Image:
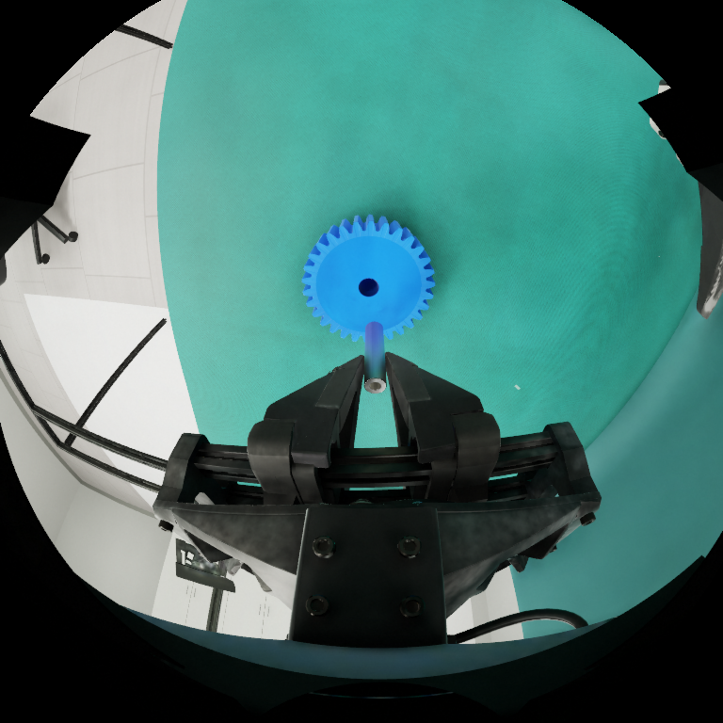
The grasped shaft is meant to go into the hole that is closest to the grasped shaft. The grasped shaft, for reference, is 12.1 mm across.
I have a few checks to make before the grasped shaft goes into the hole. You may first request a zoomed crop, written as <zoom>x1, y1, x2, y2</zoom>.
<zoom>310, 270, 440, 400</zoom>
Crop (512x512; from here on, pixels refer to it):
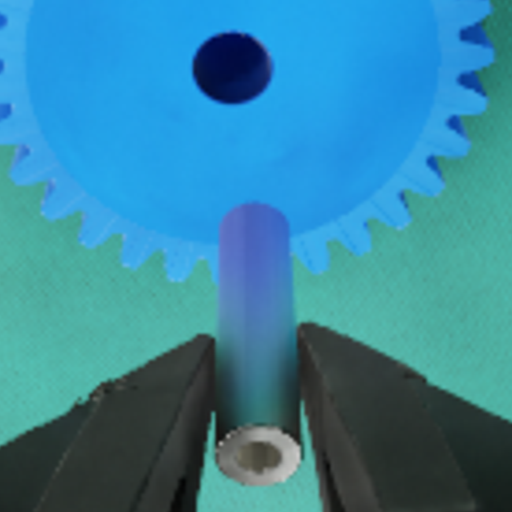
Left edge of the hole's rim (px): (194, 70)
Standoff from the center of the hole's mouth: 27.7 mm
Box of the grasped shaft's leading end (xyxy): [218, 200, 289, 259]

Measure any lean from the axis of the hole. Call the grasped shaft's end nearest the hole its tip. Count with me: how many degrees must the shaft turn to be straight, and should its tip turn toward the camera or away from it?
3 degrees, away from the camera.

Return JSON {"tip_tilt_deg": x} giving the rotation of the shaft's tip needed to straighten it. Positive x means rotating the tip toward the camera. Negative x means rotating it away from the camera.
{"tip_tilt_deg": -3}
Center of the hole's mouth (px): (232, 68)
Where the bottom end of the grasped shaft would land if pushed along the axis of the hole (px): (250, 155)
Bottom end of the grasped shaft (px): (254, 230)
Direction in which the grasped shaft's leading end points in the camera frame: [0.02, -0.66, 0.75]

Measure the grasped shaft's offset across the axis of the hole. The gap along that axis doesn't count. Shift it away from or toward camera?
Toward
